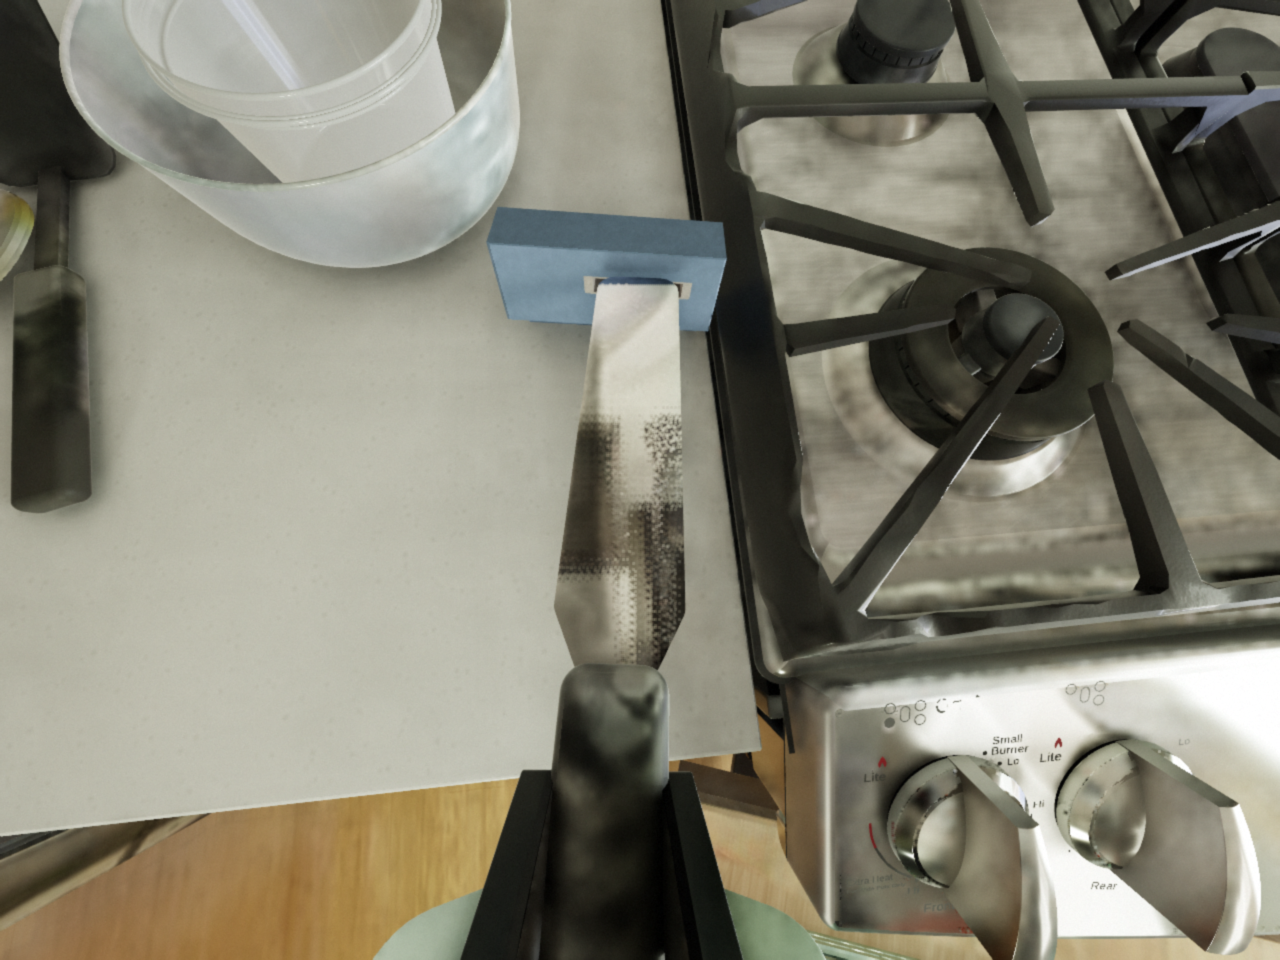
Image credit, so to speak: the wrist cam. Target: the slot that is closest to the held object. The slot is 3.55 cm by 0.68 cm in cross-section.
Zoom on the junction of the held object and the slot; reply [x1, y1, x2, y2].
[490, 210, 840, 560]
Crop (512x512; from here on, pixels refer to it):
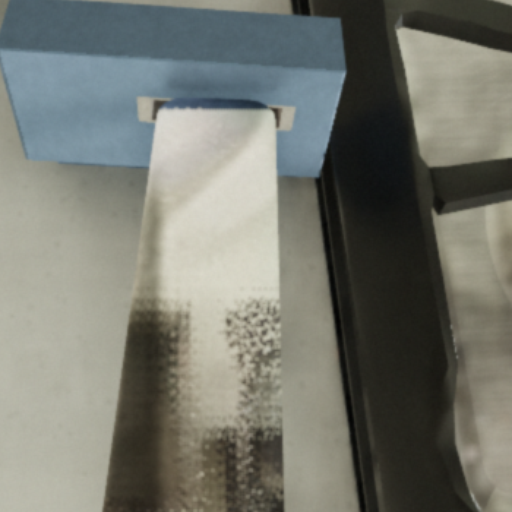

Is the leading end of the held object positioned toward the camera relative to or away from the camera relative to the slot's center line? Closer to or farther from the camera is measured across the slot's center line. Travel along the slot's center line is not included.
toward

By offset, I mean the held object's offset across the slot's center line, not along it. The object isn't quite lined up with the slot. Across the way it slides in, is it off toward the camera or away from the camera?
toward

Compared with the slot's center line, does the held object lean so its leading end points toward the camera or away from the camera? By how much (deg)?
0.9 degrees toward

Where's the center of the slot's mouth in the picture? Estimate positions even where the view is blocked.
(215, 114)

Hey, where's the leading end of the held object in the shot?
(217, 100)

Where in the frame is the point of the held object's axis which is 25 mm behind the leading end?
(213, 170)

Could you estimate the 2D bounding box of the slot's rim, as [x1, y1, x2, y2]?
[150, 99, 282, 129]

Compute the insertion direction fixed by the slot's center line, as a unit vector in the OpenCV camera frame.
[0.03, -0.88, 0.47]

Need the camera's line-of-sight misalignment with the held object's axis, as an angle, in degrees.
37.6

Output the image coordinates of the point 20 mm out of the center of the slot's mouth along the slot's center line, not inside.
(213, 166)

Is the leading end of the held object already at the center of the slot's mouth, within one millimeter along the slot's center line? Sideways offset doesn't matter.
no

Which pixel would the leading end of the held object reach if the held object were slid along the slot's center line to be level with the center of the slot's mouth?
(217, 90)

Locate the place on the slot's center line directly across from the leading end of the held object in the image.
(215, 125)
